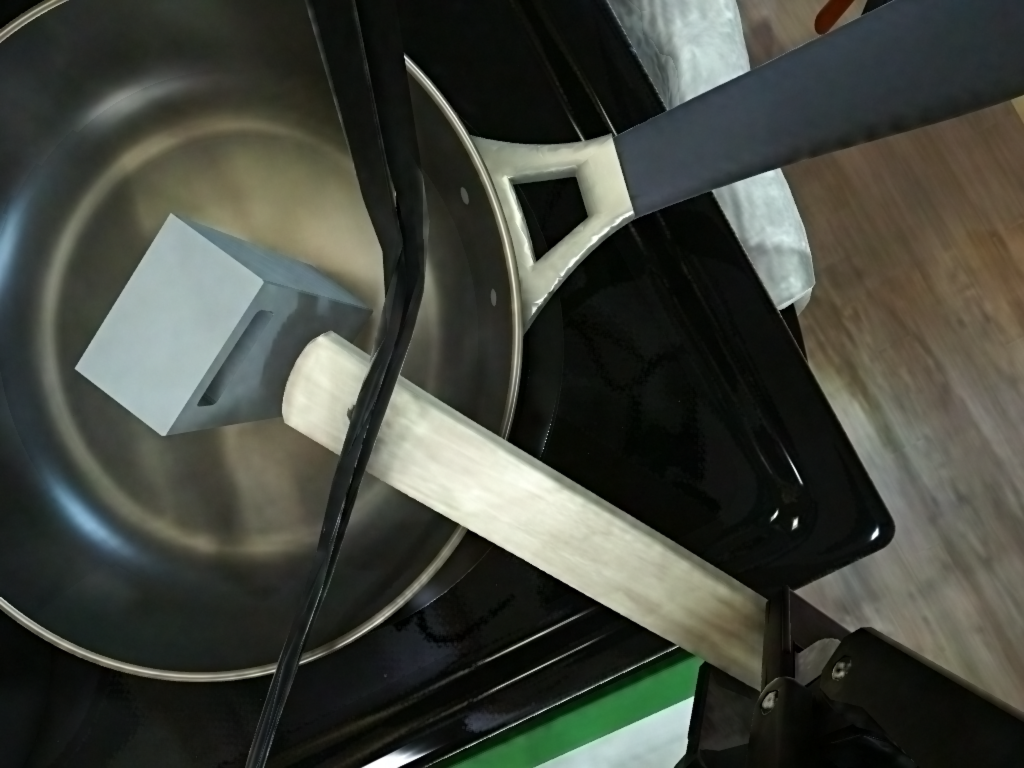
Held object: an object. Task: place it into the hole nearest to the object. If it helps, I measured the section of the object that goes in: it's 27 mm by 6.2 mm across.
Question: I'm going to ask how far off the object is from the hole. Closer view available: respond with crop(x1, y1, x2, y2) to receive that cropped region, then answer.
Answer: crop(70, 190, 610, 730)
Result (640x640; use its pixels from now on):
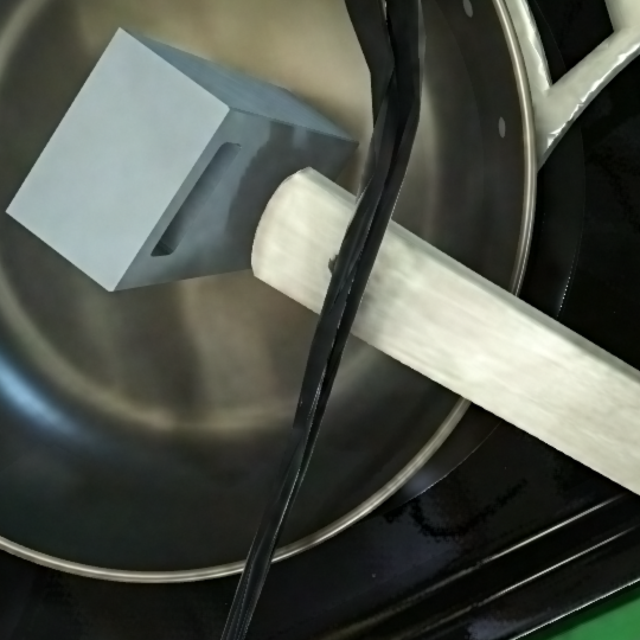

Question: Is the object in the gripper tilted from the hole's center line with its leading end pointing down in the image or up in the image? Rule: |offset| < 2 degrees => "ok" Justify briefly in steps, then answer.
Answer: Leading end at (266, 212)
50 mm back along its center line: (471, 334)
If it were straight, that would be at (458, 354)
The difference has a component of 24.8 px up in the image
At about 4.9 px/mm, that's 24.8 / 4.9 = 5.1 mm
Its back end leans asin(5.1 / 50) = 6° that way, so its leading end points down in the image
Answer: down

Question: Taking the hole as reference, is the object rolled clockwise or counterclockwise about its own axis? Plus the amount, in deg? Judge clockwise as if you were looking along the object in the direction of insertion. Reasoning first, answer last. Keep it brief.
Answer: Across its leading end, its midline runs from (250, 250) to (283, 173)
Matched to the hole, that would run from (243, 253) to (289, 171)
So it's rolled about 17° counterclockwise
Answer: counterclockwise, 17 degrees

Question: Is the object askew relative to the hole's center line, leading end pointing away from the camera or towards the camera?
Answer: towards

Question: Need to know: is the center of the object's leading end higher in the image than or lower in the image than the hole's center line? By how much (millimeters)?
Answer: higher, 6.4 mm

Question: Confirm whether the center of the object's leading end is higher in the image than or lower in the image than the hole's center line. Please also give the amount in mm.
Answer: higher, 6.4 mm

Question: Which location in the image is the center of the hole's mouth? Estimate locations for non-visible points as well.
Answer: (196, 200)

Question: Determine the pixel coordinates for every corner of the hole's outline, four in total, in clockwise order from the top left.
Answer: (222, 141), (243, 144), (172, 254), (148, 257)

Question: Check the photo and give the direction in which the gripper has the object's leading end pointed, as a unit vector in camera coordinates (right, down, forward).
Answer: [-0.86, -0.51, -0.01]

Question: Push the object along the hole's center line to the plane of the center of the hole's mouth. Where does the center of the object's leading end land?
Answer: (217, 176)
